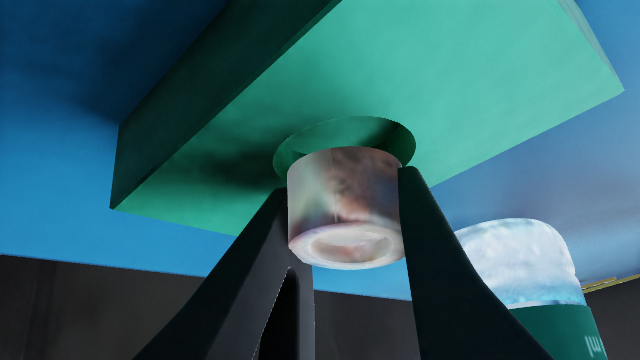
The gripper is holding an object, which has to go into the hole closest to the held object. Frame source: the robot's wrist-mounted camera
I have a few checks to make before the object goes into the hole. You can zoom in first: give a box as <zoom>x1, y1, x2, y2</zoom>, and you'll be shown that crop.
<zoom>260, 40, 510, 290</zoom>
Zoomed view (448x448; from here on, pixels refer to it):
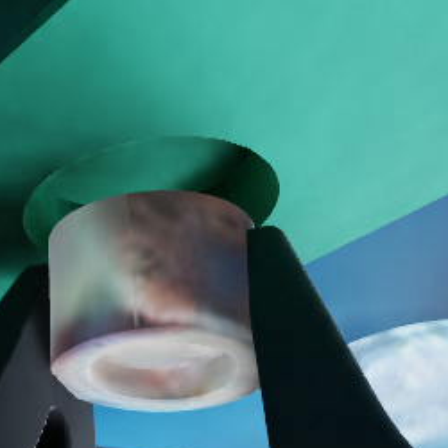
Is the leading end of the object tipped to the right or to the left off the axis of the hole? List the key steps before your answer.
Leading end at (151, 242)
10 mm back along its center line: (157, 330)
If it were straight, that would be at (165, 328)
The difference has a component of 8.0 px to the left
At about 9.9 px/mm, that's 8.0 / 9.9 = 0.8 mm
Its back end leans asin(0.8 / 10) = 5° that way, so its leading end points to the right
Final answer: Right
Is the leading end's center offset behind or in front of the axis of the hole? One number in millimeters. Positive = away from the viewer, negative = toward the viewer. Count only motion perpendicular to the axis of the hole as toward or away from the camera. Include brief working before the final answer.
Leading end at (151, 242), hole at (151, 213)
Gap along the axis ≈ 3.1 mm
Pushed straight in, it lands at (147, 218)
Its miss has a component of 3.9 px away from the viewer
Scale that way ≈ 4.7 px/mm
Offset = 3.9 / 4.7 = 0.8 mm
Final answer: 0.8
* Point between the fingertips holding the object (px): (161, 282)
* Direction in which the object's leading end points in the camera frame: [-0.03, -0.89, 0.46]
